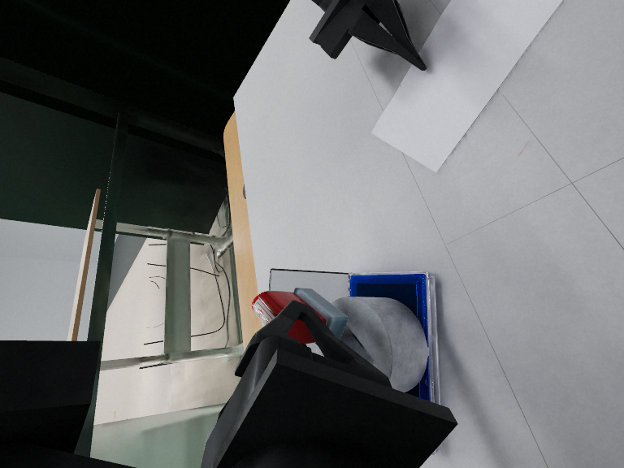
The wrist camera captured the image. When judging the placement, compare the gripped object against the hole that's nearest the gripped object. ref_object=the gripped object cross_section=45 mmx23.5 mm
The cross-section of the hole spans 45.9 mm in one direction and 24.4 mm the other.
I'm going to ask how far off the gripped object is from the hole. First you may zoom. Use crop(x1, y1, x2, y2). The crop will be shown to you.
crop(200, 230, 400, 430)
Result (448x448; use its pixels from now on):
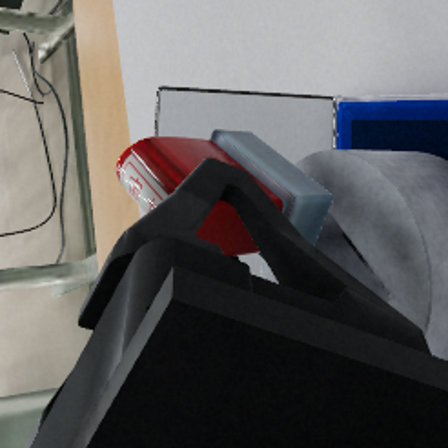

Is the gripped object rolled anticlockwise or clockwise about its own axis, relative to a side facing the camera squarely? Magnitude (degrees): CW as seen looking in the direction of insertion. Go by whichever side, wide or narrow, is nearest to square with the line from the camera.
31° clockwise

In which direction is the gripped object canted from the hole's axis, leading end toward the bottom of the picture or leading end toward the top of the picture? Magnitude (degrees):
0°

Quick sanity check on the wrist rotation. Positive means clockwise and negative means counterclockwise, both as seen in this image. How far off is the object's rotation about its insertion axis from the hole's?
-14°

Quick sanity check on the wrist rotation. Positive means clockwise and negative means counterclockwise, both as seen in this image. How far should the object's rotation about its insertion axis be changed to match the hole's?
14°

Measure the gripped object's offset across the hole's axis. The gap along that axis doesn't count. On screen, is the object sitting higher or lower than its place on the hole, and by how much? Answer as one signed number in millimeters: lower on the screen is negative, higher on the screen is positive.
+25.8 mm

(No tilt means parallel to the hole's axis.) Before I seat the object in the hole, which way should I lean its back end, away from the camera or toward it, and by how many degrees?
Away from the camera, by 3 degrees.

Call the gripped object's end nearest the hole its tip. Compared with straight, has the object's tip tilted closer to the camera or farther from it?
Farther from the camera.

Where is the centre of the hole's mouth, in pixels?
(334, 265)

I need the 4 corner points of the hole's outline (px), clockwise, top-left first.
(314, 193), (392, 295), (355, 346), (284, 240)

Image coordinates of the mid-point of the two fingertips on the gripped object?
(214, 197)

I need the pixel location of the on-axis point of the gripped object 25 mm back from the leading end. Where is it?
(221, 192)

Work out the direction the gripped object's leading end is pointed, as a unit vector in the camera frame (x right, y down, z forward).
[0.73, 0.17, 0.66]

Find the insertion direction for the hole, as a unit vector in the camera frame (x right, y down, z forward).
[0.76, 0.15, 0.63]

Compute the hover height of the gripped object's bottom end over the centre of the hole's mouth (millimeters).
24.8

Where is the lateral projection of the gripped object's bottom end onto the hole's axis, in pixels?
(283, 272)

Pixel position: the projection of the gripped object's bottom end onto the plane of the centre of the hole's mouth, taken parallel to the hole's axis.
(327, 190)
